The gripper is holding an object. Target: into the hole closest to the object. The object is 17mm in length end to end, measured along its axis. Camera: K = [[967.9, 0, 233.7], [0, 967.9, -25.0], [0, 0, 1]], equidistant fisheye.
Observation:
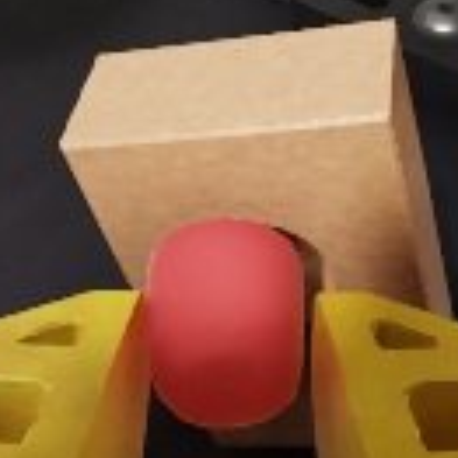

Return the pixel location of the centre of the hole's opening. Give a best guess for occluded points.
[249, 279]
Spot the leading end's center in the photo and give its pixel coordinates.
[226, 268]
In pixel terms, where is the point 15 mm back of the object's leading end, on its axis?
[224, 382]
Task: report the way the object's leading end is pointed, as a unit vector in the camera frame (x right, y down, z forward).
[0.00, -0.50, 0.87]
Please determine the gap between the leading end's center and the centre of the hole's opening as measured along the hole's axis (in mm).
2.1 mm
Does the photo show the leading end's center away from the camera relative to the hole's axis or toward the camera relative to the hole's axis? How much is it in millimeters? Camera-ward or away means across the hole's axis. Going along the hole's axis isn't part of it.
toward, 3.7 mm
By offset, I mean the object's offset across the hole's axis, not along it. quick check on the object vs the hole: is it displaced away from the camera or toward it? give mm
toward the camera, 3.7 mm
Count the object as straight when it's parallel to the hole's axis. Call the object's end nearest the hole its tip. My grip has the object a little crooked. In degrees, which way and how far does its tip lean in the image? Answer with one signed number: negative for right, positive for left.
9°
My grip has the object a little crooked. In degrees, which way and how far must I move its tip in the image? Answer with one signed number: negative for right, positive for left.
-9°
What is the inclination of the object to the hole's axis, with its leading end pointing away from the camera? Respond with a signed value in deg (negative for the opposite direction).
5
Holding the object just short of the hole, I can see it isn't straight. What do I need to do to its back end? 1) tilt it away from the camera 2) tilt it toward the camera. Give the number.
1
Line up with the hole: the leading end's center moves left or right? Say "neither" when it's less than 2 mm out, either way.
right
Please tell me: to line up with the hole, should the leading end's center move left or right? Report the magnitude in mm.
right, 2.7 mm
